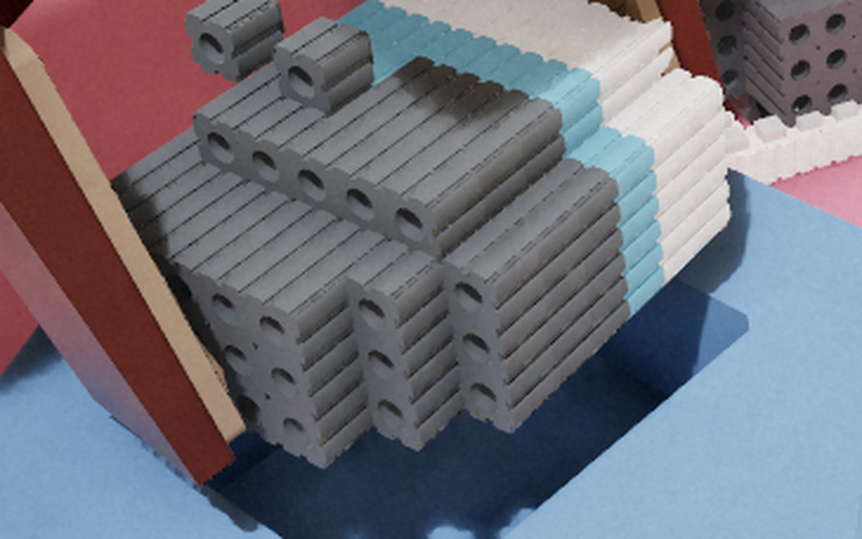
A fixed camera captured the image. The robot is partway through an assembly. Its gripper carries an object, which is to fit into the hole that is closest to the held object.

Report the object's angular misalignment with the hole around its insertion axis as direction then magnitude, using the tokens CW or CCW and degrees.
CCW 6
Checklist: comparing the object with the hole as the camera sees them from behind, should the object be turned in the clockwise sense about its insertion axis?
Yes
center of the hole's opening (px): [445, 367]
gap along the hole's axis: 8.8 mm
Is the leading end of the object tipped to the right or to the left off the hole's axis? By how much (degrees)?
1° right
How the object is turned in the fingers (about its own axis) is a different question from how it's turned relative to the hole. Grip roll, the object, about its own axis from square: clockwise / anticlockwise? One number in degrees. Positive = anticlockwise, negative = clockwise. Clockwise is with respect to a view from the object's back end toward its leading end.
13
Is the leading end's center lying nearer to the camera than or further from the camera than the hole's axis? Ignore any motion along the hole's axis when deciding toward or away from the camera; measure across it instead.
further
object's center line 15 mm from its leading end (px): [414, 160]
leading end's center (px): [435, 285]
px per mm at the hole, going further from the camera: 6.7
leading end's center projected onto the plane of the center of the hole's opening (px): [444, 354]
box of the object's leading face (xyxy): [121, 127, 731, 466]
